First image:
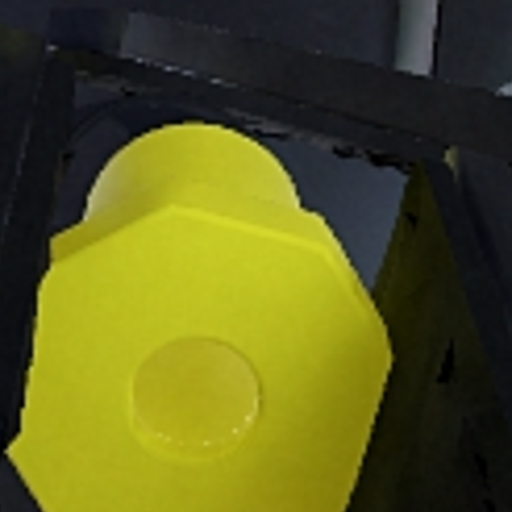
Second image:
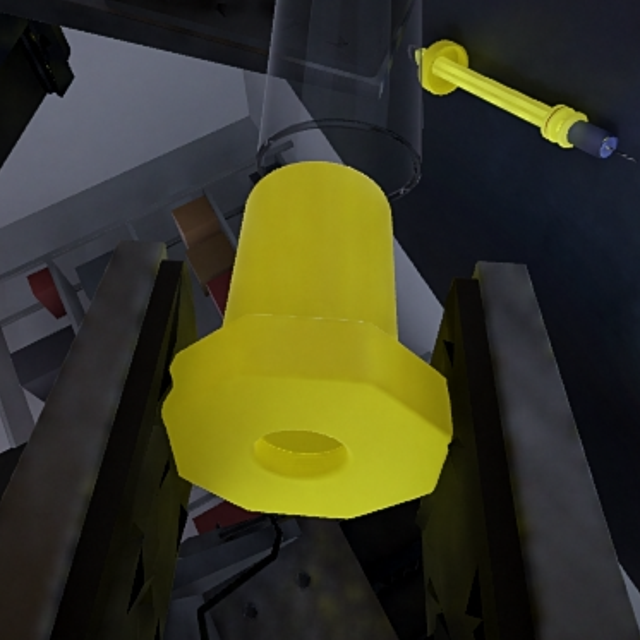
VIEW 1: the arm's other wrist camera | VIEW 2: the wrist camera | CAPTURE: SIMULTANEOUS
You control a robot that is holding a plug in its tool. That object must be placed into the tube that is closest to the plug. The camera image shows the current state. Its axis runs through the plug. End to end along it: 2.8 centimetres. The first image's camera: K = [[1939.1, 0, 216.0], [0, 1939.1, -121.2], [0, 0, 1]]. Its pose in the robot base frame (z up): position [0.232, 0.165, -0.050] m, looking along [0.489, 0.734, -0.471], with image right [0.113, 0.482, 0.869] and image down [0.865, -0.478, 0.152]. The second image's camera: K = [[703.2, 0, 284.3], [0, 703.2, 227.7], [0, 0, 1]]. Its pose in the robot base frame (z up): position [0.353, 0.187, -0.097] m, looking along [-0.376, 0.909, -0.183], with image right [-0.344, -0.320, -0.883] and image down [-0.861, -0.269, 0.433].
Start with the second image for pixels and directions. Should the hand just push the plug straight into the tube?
No. Swing the plug's tail end 19° away from the viewer, pivoting on its leading end. Move the plug 1.9 mm to the right. Then push it straight in.
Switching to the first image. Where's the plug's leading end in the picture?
(193, 224)
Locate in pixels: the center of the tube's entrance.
(162, 213)
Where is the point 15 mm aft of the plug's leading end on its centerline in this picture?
(194, 308)
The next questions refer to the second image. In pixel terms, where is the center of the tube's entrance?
(338, 171)
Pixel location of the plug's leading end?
(317, 215)
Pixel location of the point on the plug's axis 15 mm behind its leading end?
(310, 324)
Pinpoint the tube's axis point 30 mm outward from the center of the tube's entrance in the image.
(320, 443)
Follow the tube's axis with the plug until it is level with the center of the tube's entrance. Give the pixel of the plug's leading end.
(321, 170)
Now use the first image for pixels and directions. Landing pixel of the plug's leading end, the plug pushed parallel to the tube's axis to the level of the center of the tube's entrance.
(185, 221)
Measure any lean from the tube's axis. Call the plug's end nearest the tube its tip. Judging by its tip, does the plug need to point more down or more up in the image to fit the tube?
down
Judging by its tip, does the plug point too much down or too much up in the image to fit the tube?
up
